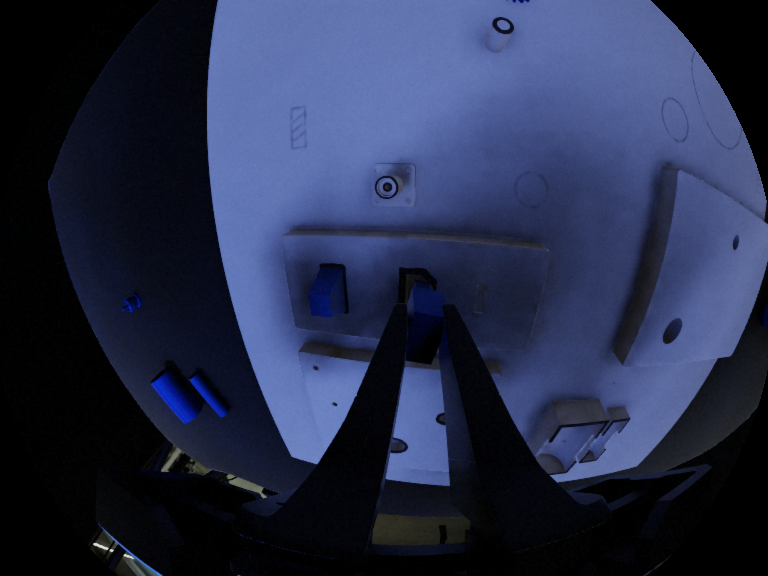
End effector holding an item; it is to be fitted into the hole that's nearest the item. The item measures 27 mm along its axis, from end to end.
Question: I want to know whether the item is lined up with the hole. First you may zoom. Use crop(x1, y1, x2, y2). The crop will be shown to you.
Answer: crop(360, 250, 470, 360)
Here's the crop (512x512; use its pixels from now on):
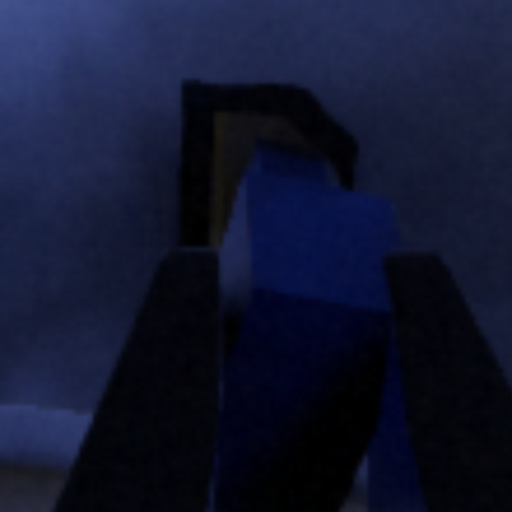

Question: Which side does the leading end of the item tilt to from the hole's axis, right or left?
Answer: left

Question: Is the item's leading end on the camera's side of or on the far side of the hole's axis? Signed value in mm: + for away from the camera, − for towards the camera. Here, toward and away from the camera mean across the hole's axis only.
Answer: 0.0

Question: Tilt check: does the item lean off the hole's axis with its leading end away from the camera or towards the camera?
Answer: towards

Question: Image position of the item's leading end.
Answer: (275, 226)

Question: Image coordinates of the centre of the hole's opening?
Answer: (261, 210)

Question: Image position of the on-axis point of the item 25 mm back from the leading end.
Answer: (293, 405)

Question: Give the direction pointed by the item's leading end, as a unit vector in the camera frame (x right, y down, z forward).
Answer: [0.05, -0.49, 0.87]

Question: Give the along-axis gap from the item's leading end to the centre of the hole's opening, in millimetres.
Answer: 2.7 mm

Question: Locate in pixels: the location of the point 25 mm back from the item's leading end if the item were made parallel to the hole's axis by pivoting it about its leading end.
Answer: (247, 383)

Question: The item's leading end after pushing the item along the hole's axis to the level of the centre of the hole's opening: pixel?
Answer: (277, 213)

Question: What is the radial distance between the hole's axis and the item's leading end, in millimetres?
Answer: 1.5 mm
